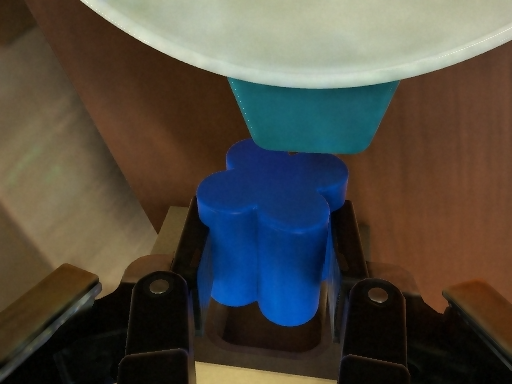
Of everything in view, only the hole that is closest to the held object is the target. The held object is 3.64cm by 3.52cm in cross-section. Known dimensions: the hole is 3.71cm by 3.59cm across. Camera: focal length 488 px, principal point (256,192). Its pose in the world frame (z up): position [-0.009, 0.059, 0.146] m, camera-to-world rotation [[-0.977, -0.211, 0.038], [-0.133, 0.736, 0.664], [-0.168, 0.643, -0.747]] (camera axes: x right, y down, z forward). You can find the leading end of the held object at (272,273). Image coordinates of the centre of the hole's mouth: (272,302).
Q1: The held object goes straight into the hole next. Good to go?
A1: Not yet. Roll the held object 15° anticlockwise, as seen from its tail end. Then guide it straight in.
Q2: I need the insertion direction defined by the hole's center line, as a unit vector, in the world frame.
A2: [-0.14, 0.99, 0.00]
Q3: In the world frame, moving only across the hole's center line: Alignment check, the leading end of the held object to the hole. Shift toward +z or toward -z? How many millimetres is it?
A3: 0.4 mm +z
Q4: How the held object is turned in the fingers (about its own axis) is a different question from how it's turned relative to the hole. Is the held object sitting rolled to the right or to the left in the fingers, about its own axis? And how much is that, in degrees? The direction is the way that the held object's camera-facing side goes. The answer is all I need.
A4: 21° left
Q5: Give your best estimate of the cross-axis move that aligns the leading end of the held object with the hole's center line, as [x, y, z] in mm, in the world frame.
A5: [-0.2, 0.0, 0.4]
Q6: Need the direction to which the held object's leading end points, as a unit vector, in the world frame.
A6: [-0.14, 0.99, 0.00]
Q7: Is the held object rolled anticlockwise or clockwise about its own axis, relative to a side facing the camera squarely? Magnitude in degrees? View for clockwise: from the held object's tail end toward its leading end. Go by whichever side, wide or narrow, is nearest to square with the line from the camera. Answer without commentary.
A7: 21° clockwise
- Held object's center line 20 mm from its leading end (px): (273,230)
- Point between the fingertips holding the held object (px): (271,222)
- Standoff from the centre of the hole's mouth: 14.7 mm
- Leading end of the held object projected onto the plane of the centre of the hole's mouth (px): (271,301)
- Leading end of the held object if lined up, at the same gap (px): (272,274)
